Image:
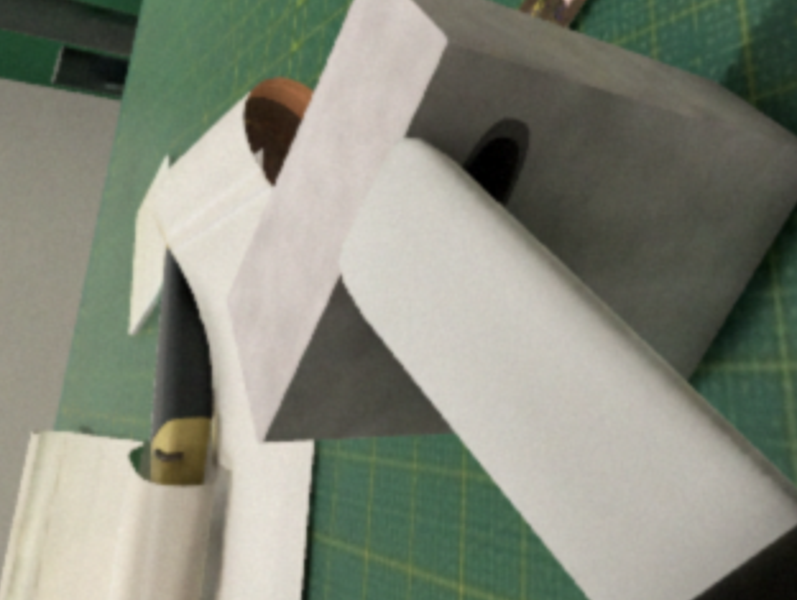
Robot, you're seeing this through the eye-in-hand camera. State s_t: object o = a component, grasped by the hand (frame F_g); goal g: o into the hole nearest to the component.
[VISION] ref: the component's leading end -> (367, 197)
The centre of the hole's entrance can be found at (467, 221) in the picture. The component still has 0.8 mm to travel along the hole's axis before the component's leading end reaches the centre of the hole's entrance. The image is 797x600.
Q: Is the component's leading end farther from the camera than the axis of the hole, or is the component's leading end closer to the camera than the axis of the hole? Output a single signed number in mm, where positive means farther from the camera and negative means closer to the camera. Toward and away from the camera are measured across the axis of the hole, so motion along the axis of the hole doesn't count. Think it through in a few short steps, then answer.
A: Leading end at (367, 197), hole at (467, 221)
Gap along the axis ≈ 0.8 mm
Pushed straight in, it lands at (366, 193)
Its miss has a component of 76.6 px closer to the camera
Scale that way ≈ 5.75 px/mm
Offset = 76.6 / 5.75 = 13.3 mm
=> -13.3

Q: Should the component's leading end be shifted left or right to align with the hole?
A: right

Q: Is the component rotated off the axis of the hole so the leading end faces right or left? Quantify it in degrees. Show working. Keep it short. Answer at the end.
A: Leading end at (367, 197)
50 mm back along its center line: (678, 538)
If it were straight, that would be at (565, 576)
The difference has a component of 116.2 px right
At about 12.52 px/mm, that's 116.2 / 12.52 = 9.3 mm
Its back end leans asin(9.3 / 50) = 11° that way, so its leading end points left
=> left, 11°

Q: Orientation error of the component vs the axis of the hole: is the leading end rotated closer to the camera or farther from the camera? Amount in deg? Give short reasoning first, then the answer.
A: If it were straight, the component would be seen about 39° from end-on
It's seen about 58° from end-on
Its back end leans 58 - 39 = 19° farther from the camera, so its leading end points closer to the camera
=> closer, 19°
